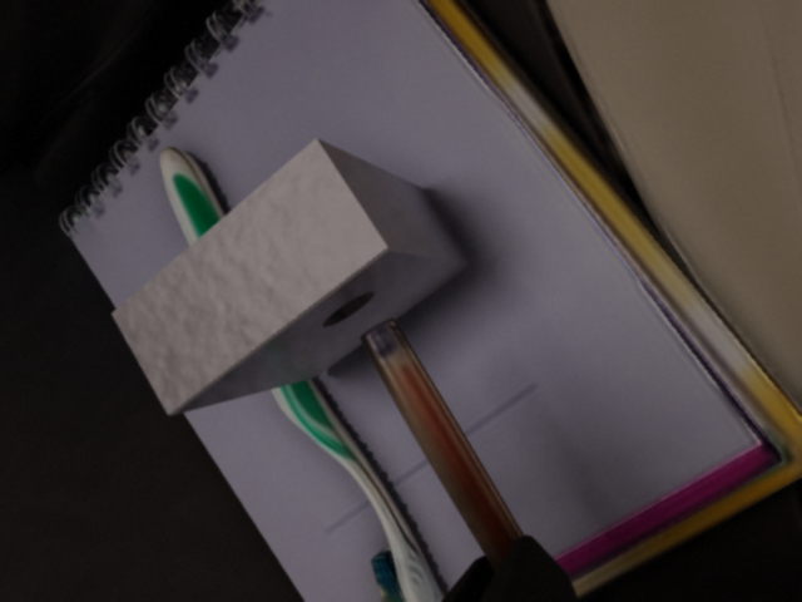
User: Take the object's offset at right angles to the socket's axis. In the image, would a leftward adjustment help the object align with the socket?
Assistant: Yes
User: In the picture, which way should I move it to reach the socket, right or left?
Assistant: left
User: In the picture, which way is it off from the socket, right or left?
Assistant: right
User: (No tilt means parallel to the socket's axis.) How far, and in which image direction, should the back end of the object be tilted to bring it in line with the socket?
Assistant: 2° to the right
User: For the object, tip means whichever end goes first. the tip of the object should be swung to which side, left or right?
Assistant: left
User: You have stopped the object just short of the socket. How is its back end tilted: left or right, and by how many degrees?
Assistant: Left, 2°
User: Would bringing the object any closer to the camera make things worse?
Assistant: Yes
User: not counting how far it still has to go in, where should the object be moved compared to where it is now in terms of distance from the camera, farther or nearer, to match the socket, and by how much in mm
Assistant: farther, 2.4 mm
